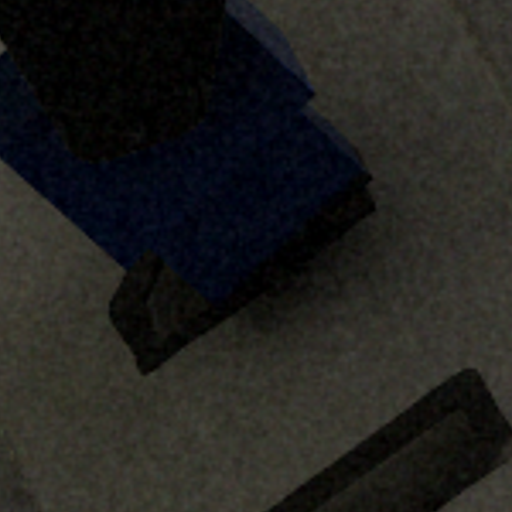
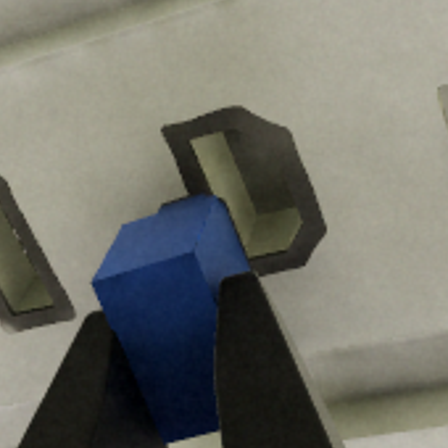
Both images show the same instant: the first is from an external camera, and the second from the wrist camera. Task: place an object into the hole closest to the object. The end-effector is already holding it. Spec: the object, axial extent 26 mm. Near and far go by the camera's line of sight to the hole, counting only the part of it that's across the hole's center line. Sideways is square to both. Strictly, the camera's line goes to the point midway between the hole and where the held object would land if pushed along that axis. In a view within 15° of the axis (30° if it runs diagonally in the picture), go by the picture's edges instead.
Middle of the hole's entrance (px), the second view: (250, 195)
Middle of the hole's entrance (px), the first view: (233, 244)
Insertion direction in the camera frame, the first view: [0.54, 0.63, 0.56]
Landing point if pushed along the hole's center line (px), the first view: (307, 249)

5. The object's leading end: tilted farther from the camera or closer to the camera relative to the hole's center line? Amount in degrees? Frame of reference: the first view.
Closer, 8°

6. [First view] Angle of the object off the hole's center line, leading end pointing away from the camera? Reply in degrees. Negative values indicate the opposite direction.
-8
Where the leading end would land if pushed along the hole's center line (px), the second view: (219, 240)
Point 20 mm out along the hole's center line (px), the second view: (215, 287)
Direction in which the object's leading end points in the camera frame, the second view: [0.19, -0.45, 0.87]
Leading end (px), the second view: (213, 253)
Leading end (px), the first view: (287, 225)
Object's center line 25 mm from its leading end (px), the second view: (180, 346)
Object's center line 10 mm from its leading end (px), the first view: (207, 152)
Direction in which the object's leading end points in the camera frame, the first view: [0.67, 0.60, 0.43]

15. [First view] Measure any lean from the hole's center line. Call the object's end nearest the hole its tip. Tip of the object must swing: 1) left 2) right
1
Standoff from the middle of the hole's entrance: 3.1 mm

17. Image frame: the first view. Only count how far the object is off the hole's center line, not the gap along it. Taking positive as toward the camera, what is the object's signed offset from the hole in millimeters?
+7.0 mm

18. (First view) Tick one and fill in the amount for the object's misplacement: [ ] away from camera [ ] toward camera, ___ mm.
Toward camera, 7.0 mm
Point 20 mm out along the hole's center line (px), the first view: (105, 93)
